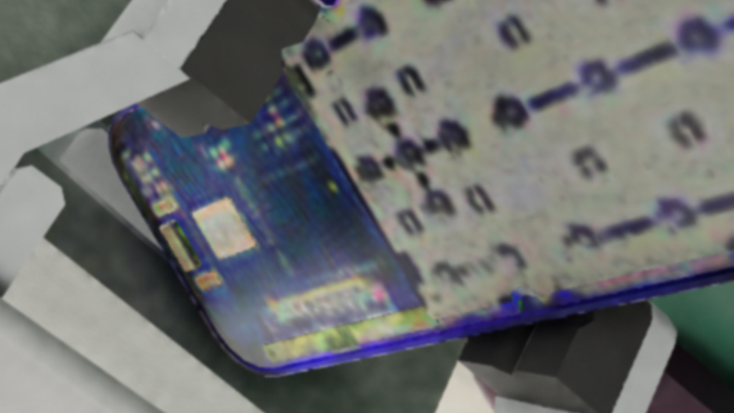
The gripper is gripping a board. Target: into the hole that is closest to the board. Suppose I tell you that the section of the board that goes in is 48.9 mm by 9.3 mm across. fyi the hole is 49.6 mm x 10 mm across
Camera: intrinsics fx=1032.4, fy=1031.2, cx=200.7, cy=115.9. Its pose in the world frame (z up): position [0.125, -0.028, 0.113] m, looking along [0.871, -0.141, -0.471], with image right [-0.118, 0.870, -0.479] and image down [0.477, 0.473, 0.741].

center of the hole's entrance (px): [184, 233]
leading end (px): [181, 247]
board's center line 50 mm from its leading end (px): [388, 160]
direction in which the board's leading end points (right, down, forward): [-0.55, 0.32, 0.77]
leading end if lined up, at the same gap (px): [190, 231]
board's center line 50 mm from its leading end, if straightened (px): [366, 200]
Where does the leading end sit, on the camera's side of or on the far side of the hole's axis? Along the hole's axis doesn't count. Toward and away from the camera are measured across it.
camera's side
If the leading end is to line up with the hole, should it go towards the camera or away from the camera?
away
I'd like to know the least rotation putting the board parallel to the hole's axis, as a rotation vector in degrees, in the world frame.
[3, 7, 0]
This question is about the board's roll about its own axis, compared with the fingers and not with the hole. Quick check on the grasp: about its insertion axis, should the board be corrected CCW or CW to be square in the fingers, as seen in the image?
CCW
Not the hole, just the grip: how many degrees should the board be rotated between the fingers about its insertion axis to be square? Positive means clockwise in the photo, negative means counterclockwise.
-25.3°
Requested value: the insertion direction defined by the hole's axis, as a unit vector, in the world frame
[0.90, -0.43, 0.00]
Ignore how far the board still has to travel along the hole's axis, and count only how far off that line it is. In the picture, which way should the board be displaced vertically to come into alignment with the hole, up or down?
Up
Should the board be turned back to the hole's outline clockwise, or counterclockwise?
counterclockwise
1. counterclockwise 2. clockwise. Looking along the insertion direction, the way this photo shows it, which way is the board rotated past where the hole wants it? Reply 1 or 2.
2
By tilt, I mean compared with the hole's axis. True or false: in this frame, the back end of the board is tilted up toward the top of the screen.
True
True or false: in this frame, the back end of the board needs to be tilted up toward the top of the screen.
False
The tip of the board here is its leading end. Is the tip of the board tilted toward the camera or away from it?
toward
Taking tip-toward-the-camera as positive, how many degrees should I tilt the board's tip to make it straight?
-6.5 degrees
